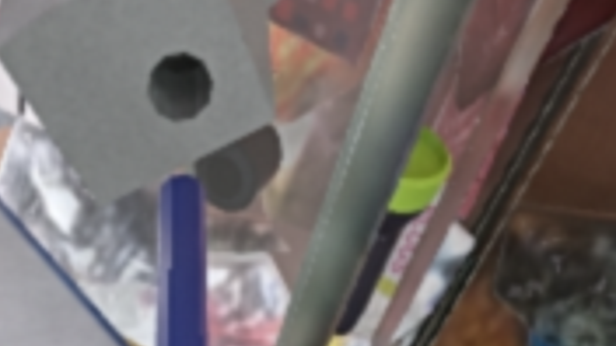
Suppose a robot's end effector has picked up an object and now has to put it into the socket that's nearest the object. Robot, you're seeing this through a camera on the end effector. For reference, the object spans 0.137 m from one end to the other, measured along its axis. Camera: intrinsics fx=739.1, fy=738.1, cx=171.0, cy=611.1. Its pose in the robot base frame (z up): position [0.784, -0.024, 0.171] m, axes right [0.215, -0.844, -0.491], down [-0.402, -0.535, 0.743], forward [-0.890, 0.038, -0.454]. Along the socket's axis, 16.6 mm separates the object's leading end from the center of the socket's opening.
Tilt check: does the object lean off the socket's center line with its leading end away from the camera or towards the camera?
Towards
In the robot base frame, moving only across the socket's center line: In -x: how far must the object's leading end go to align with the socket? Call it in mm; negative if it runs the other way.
-7.2
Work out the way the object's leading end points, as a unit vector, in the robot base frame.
[0.11, 0.51, -0.85]
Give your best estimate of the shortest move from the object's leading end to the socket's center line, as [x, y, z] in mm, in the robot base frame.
[7.2, 1.8, 1.0]
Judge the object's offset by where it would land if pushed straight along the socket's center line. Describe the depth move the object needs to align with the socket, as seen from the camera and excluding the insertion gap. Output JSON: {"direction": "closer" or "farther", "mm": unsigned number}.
{"direction": "closer", "mm": 7.5}
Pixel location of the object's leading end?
(182, 194)
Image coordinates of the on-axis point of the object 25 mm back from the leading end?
(181, 314)
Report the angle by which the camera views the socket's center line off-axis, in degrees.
30°
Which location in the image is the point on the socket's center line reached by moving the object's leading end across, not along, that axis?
(179, 151)
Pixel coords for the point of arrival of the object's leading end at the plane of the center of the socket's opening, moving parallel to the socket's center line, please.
(182, 132)
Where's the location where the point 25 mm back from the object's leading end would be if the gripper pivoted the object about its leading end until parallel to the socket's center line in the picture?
(181, 301)
